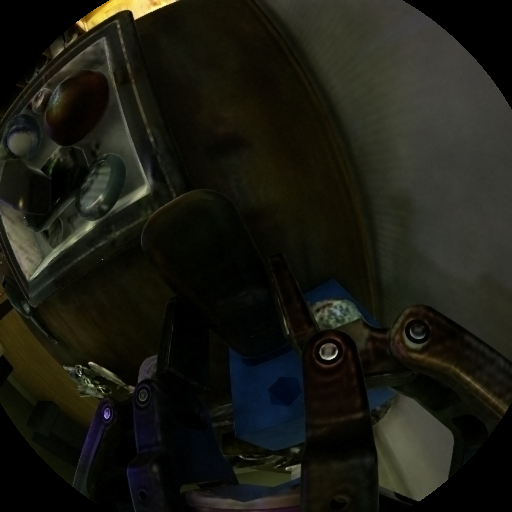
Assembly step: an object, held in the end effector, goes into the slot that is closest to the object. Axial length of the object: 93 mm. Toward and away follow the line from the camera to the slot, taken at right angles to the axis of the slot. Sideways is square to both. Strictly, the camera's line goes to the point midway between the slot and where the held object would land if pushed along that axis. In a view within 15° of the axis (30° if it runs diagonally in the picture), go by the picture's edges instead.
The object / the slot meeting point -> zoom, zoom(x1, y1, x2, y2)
zoom(90, 150, 360, 420)
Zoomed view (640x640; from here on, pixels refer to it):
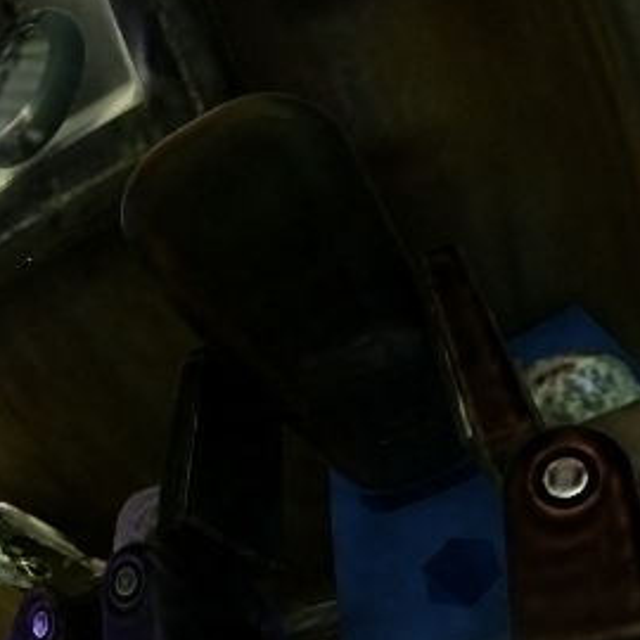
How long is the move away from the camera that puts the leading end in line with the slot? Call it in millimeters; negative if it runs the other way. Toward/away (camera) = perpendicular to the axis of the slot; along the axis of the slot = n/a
0.0
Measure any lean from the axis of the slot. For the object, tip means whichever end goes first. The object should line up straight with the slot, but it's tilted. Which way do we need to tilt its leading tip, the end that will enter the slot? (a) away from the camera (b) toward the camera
b
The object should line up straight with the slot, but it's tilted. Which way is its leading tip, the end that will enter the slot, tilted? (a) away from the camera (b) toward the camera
a
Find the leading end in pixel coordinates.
[429, 465]
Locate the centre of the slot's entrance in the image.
[430, 467]
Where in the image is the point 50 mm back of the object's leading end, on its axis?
[333, 342]
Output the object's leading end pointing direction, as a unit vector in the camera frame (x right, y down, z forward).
[0.38, 0.73, 0.56]
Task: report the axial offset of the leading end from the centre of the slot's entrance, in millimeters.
0.9 mm
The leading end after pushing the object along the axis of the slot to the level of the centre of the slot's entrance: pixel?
[430, 467]
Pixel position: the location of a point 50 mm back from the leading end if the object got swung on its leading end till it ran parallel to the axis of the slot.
[321, 312]
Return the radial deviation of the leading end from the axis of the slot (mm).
0.0 mm
